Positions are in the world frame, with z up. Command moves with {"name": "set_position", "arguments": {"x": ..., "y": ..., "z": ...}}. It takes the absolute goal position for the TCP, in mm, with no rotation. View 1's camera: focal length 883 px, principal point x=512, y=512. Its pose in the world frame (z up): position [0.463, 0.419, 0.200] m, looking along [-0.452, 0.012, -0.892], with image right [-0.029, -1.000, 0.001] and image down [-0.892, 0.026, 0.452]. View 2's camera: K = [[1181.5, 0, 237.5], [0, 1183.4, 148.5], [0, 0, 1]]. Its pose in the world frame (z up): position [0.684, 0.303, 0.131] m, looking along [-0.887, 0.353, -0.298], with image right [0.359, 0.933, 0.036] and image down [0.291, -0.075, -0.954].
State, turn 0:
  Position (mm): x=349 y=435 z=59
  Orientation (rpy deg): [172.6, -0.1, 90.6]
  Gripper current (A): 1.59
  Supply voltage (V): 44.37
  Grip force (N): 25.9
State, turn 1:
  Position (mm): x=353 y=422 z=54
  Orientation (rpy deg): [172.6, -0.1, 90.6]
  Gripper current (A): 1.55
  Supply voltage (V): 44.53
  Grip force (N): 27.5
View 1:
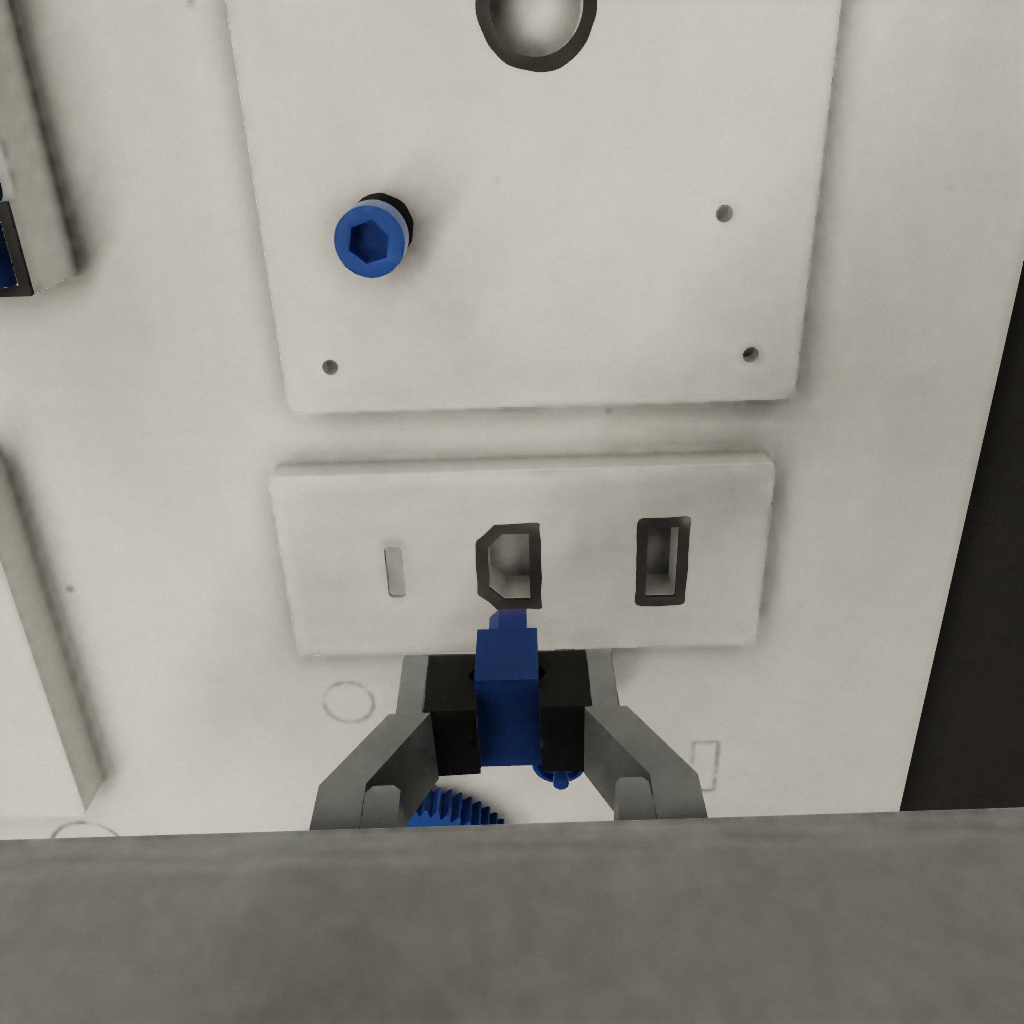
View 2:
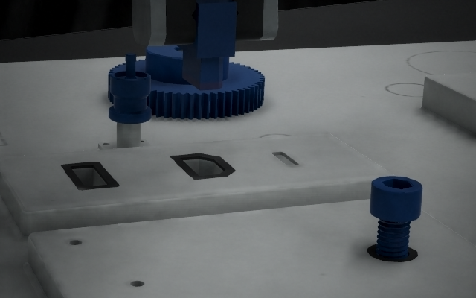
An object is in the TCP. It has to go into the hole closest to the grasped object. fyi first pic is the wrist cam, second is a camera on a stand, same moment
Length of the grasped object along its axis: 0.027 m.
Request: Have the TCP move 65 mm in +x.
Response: {"name": "set_position", "arguments": {"x": 418, "y": 422, "z": 54}}
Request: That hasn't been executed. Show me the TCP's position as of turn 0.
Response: x=349 y=435 z=59
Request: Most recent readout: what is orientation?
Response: [172.6, -0.1, 90.6]
